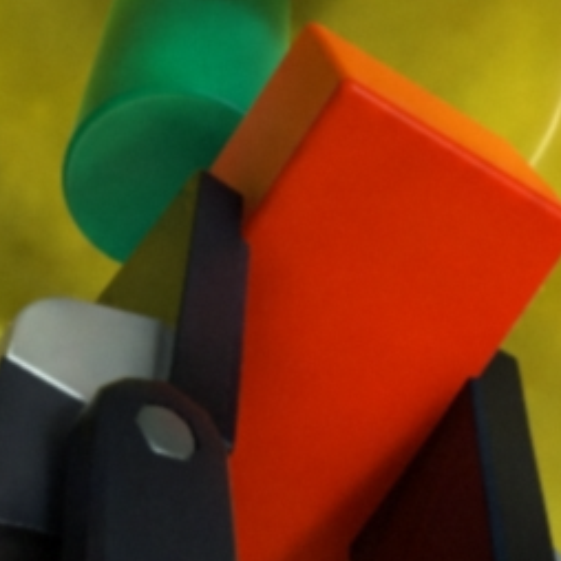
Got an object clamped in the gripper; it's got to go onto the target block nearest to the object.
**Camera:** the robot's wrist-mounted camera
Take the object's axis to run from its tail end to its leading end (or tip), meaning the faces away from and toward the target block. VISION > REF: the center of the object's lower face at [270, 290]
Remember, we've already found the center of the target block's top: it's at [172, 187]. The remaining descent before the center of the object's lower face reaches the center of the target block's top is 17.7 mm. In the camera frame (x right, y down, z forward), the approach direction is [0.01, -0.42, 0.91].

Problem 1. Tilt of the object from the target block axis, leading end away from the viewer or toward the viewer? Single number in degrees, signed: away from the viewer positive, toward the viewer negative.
13
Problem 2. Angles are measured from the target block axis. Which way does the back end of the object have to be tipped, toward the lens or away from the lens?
Away from the lens
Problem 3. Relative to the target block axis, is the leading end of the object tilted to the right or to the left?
Left
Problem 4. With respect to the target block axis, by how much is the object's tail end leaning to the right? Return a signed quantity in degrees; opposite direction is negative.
6
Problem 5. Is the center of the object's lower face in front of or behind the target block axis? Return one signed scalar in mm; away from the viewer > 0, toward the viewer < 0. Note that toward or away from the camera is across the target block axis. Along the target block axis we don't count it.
1.9
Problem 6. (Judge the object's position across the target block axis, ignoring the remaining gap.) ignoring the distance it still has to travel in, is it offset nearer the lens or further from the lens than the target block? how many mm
further from the lens, 1.9 mm
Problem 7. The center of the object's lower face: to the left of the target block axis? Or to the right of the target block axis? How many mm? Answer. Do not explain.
13.1 mm right
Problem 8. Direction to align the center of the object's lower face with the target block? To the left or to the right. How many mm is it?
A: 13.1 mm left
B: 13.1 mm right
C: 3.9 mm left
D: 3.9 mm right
A
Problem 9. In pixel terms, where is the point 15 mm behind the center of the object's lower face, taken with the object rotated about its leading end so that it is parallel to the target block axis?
[266, 371]
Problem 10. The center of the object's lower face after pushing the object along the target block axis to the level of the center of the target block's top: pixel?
[273, 210]
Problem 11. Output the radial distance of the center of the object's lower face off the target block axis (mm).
13.3
